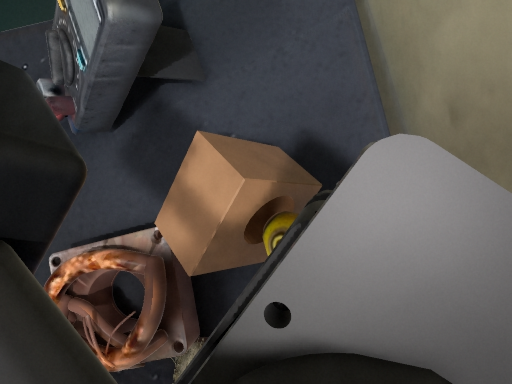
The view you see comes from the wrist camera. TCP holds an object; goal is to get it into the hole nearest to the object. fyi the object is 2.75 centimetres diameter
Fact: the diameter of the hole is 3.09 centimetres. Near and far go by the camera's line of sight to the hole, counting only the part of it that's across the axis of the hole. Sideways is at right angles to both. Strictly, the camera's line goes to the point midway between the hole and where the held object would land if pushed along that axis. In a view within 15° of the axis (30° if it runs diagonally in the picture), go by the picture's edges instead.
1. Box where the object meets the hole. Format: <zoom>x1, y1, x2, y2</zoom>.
<zoom>230, 170, 330, 270</zoom>
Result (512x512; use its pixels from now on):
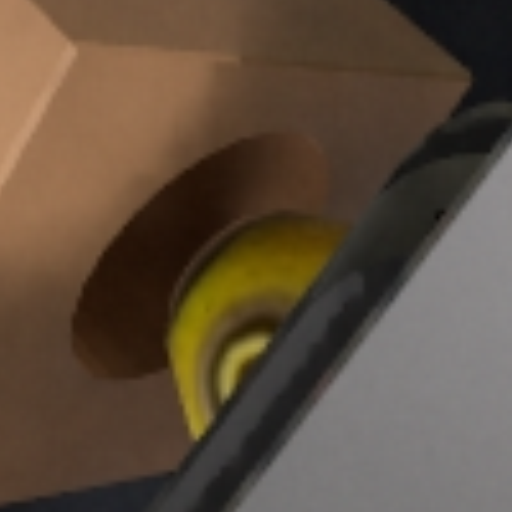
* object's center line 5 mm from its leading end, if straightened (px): [249, 300]
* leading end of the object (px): [216, 265]
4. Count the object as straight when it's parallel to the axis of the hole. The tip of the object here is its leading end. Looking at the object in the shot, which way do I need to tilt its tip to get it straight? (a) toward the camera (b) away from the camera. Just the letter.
b
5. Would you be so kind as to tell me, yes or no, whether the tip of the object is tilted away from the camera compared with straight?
No
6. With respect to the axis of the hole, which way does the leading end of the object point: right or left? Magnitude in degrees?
left, 3.6°
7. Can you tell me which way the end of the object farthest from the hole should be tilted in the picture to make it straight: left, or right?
Left
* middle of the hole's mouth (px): [204, 259]
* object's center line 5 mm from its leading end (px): [253, 299]
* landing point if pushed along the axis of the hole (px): [201, 248]
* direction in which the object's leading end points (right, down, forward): [-0.67, -0.60, 0.43]
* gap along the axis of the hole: 2.4 mm
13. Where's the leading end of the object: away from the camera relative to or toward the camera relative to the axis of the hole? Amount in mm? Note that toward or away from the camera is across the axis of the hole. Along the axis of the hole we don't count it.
toward, 2.0 mm
